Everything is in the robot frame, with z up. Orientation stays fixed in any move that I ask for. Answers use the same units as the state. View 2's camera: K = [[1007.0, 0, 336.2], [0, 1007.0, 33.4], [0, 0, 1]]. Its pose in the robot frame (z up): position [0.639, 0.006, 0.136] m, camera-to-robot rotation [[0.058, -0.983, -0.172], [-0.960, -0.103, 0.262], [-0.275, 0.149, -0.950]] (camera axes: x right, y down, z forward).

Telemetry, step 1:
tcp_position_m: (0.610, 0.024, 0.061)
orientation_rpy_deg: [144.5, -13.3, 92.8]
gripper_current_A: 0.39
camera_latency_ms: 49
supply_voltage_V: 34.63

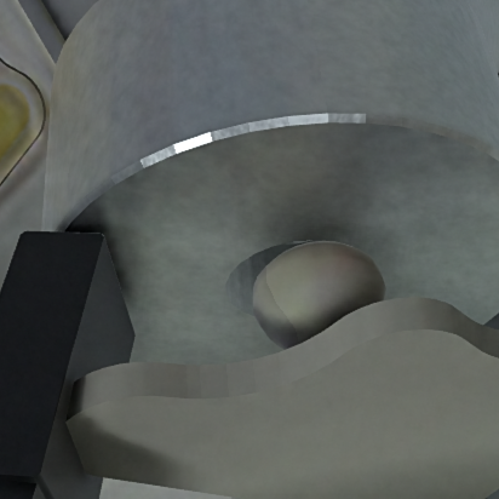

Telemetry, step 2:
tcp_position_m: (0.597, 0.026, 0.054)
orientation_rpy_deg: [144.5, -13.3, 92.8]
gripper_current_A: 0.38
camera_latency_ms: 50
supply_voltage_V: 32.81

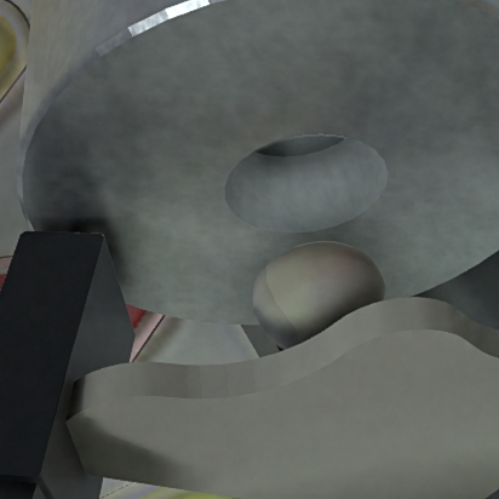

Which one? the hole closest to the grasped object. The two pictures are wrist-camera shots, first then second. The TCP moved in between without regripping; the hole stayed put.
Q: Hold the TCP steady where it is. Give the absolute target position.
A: (0.597, 0.026, 0.054)

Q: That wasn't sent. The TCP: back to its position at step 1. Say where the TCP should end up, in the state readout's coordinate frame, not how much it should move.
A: (0.610, 0.024, 0.061)
